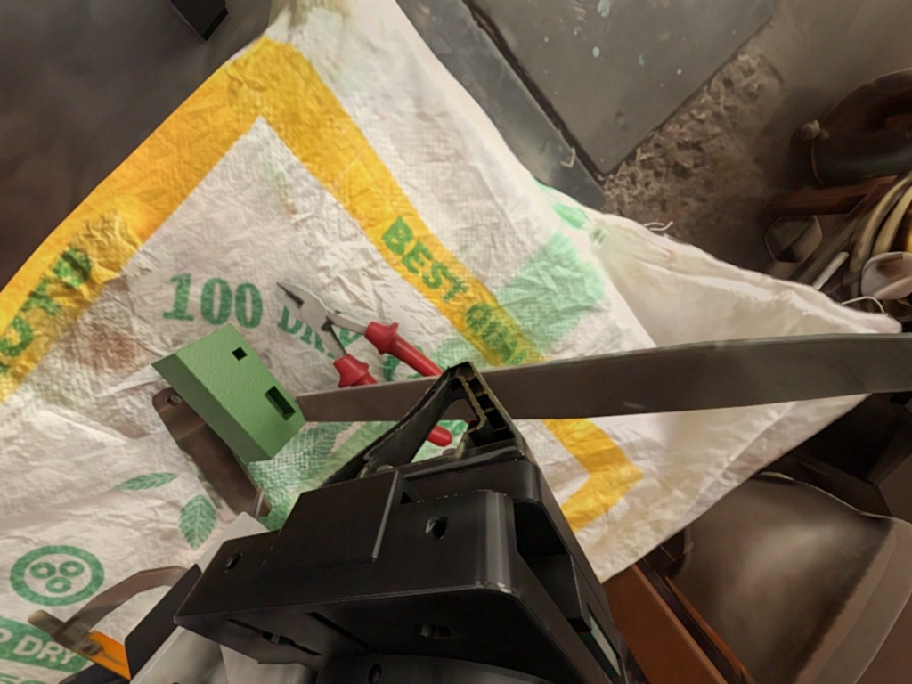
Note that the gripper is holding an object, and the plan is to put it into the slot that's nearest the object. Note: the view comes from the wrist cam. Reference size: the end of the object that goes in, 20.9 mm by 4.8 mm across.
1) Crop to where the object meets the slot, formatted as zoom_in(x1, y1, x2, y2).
zoom_in(220, 320, 380, 480)
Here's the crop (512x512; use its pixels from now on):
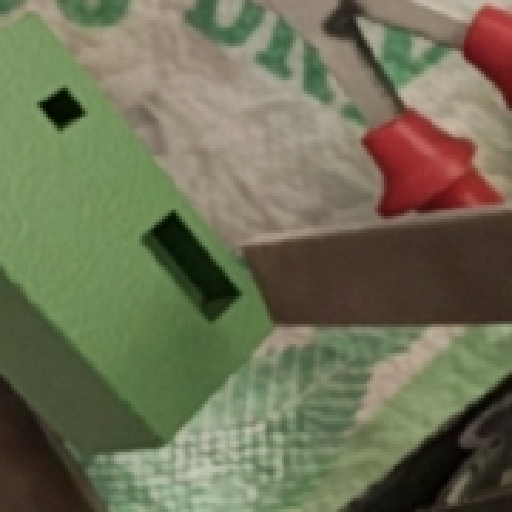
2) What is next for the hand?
Swing the object's tail end 4 deg up in the image and 6 deg away from the camera, pivoting on its leading end. Twist it 15 deg counterclockwise, as seen from its tail end. Shift the object 7.1 mm up in the image. Then slide it straight in.
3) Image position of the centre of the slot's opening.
(192,267)
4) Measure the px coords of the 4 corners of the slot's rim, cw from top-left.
(138,238), (173,208), (242,294), (211,325)
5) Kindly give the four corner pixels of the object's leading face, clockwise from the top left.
(237,245), (256,236), (290,318), (272,329)
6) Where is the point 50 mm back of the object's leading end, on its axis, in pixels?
(408,270)
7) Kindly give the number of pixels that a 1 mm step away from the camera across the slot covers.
4.1
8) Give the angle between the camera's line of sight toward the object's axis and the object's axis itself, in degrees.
31 deg
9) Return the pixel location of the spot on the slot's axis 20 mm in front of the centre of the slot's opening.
(247,254)
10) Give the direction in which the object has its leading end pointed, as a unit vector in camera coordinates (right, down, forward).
[-0.83, 0.16, 0.54]
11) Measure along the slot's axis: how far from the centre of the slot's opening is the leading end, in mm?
24.6 mm
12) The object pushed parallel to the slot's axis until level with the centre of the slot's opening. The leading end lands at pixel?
(196,297)
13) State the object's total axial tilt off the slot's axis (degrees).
7 deg
